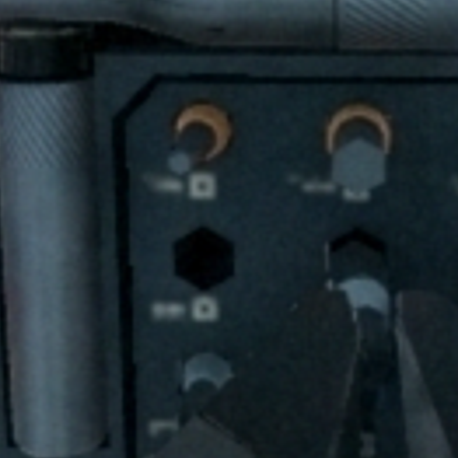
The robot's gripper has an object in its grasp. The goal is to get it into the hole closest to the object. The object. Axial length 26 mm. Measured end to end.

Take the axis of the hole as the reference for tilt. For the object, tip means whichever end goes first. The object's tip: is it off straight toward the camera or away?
Toward, by 5°.

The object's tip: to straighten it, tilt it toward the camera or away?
Away, by 5°.

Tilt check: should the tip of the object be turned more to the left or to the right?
right

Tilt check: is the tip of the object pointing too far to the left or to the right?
left
